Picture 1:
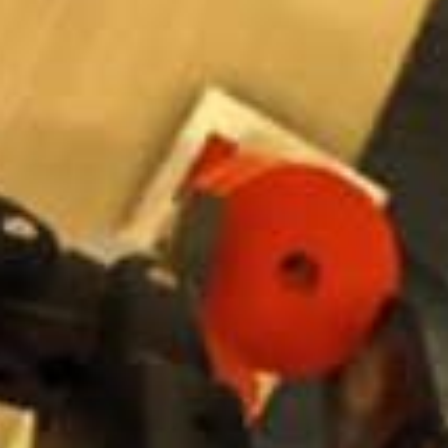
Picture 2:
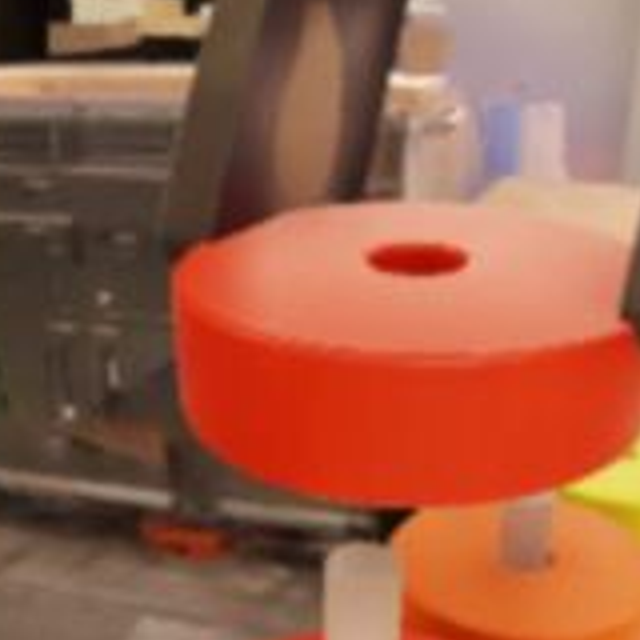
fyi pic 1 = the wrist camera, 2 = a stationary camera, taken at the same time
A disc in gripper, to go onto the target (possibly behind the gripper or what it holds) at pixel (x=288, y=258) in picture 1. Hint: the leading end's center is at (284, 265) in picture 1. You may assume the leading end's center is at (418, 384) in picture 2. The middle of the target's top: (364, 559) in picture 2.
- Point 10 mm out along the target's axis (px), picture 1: (297, 267)
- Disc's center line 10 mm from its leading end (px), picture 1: (296, 271)
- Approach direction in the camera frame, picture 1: [-0.04, -0.25, 0.97]
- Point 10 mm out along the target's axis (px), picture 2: (367, 456)
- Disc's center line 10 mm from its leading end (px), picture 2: (421, 262)
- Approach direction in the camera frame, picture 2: [-0.10, 0.93, 0.36]
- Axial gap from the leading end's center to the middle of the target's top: 17 mm
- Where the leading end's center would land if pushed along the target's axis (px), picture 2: (407, 570)
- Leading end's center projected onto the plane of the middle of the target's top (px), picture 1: (270, 250)
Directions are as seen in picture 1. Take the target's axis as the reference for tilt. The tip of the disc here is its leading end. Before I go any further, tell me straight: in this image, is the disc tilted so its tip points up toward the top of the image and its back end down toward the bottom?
No
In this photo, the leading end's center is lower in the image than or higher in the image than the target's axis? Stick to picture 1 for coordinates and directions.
Higher
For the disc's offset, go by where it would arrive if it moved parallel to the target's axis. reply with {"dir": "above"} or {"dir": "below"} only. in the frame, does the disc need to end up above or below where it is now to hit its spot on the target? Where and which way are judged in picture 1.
{"dir": "below"}
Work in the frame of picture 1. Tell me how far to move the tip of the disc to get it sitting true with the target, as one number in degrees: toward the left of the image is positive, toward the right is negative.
-2°
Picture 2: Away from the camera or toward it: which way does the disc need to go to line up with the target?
away
